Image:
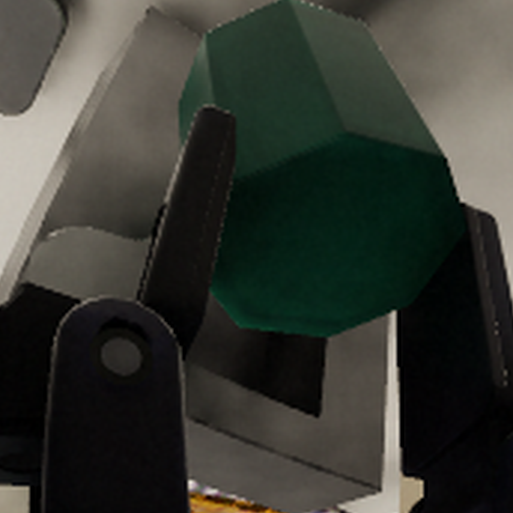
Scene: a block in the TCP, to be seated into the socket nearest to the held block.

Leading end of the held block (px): [265, 243]
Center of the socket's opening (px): [251, 287]
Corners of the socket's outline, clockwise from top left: [191, 162], [336, 249], [319, 419], [138, 337]
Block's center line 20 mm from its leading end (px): [311, 156]
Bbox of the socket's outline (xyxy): [138, 162, 336, 419]
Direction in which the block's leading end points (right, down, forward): [-0.41, 0.77, 0.49]
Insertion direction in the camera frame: [-0.64, 0.53, 0.56]
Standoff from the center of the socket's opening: 12.8 mm
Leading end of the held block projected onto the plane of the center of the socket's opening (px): [225, 274]
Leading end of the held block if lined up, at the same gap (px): [292, 258]
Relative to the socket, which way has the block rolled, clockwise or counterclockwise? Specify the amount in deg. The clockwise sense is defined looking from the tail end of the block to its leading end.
12° counterclockwise
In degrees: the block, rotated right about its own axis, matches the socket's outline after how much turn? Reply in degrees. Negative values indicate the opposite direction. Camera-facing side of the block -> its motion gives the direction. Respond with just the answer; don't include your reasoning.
-12
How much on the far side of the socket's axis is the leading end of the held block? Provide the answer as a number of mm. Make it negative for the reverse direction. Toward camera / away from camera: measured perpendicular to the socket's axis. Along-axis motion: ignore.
-3.3
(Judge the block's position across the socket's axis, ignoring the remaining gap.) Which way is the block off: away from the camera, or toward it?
toward
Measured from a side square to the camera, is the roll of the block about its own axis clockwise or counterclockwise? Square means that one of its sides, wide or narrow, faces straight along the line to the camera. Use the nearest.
Counterclockwise
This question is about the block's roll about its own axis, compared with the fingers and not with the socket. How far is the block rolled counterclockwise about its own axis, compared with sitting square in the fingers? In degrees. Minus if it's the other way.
13
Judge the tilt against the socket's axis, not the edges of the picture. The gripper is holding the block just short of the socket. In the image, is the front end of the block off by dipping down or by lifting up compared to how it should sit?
down
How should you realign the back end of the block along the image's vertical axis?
Tilt it down
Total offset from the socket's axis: 6.0 mm
